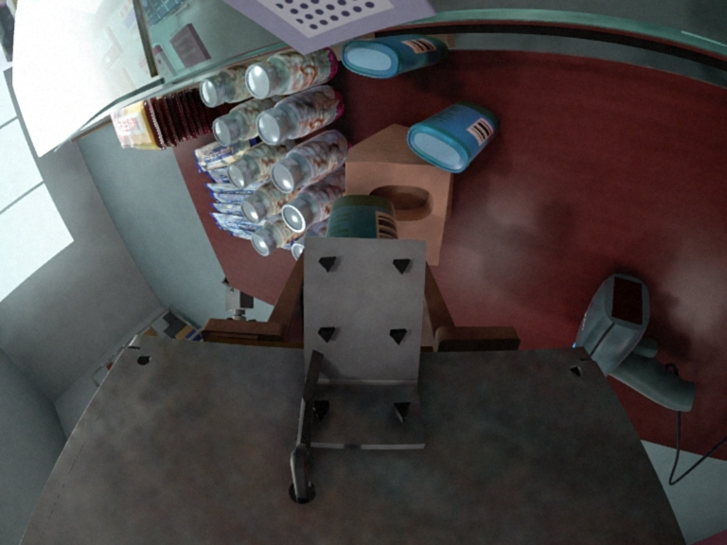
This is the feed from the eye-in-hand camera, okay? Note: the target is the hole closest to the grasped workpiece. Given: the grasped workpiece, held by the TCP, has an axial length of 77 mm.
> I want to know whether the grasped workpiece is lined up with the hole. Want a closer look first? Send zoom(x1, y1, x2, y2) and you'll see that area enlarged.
zoom(220, 80, 480, 340)
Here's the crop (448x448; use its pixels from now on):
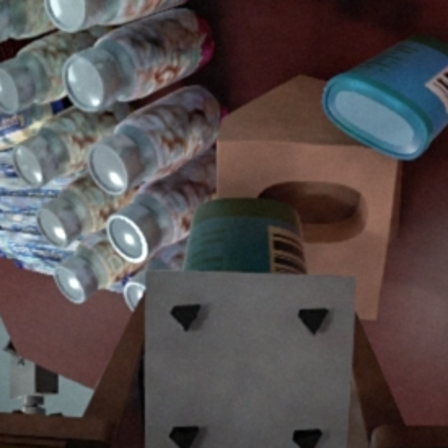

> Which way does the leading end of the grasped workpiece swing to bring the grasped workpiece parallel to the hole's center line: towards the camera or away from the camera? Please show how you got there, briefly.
If it were straight, the grasped workpiece would be seen about 22° from end-on
It's seen about 27° from end-on
Its tail end leans 27 - 22 = 5° away from the camera, so its leading end points towards the camera
Answer: Away

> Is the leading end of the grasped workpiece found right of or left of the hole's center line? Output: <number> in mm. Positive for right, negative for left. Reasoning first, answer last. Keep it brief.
Leading end at [245, 224], hole at [311, 212]
Gap along the axis ≈ 7.5 mm
Pushed straight in, it lands at [246, 216]
Its miss has a component of 65.6 px left
Scale that way ≈ 2.69 px/mm
Offset = 65.6 / 2.69 = 24.4 mm
Answer: -24.4

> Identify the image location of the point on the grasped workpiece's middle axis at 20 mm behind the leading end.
[245, 251]

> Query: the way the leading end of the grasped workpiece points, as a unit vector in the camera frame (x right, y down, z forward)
[0.00, -0.60, 0.80]
